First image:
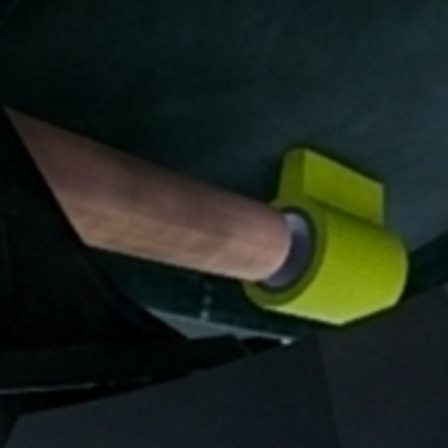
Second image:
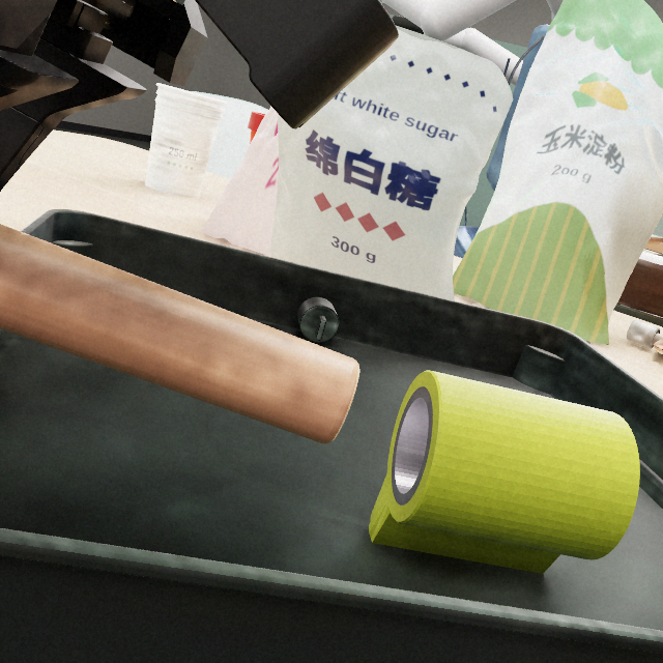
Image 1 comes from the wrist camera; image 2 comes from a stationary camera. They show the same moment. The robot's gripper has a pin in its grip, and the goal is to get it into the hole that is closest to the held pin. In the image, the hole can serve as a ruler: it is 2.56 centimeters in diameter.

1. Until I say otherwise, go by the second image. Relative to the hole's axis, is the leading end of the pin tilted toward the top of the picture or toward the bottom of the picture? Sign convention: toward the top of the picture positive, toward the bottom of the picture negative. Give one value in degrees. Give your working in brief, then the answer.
Leading end at [345, 403]
50 mm back along its center line: [167, 338]
If it were straight, that would be at [159, 363]
The difference has a component of 26.8 px toward the top of the picture
At about 3.87 px/mm, that's 26.8 / 3.87 = 6.9 mm
Its rear end leans asin(6.9 / 50) = 8° that way, so its leading end points toward the bottom of the picture
So: -8
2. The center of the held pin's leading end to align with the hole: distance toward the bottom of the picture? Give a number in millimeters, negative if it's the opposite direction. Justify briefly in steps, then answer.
Leading end at [345, 403], hole at [410, 445]
Gap along the axis ≈ 18.7 mm
Pushed straight in, it lands at [411, 418]
Its miss has a component of 26.6 px toward the top of the picture
Scale that way ≈ 3.75 px/mm
Offset = 26.6 / 3.75 = 7.1 mm
So: 7.1
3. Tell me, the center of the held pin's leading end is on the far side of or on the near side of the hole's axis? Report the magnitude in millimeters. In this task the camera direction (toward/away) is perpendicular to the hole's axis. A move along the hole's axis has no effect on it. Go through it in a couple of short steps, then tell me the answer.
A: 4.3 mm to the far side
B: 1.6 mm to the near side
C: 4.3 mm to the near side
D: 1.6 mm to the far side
The second image: leading end at [345, 403], hole at [410, 445]
The first image: leading end at [262, 243], hole at [281, 249]
Let g be the gap along the axis, d the offset away from the second image's camera, and s the offset downward in the second image
s ≈ -7.1 mm
In the second image it looks 19.1 mm out along the axis: 0.96 g + 0.29 d + 0.01 s = 19.1
In the first image it looks 0.0 mm across the axis (down is positive): -0.85 d - 0.52 s = 0.0
Solving: g = 18.7 mm, d = 4.3 mm
So: A
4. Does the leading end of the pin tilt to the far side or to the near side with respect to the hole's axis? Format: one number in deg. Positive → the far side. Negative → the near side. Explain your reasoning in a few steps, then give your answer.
If it were straight, the pin would be seen about 78° from end-on
It's seen about 81° from end-on
Its rear end leans 81 - 78 = 3° to the far side, so its leading end points to the near side
So: -3
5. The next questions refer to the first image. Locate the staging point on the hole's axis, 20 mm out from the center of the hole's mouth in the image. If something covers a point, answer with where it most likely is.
[243, 237]
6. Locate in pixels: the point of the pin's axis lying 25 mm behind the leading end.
[215, 230]
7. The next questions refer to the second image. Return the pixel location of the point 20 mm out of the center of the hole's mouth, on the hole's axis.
[338, 429]
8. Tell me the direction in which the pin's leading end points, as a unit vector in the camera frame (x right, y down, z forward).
[0.93, 0.35, 0.10]
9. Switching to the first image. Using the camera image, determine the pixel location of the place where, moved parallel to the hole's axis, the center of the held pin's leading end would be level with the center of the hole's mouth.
[298, 255]
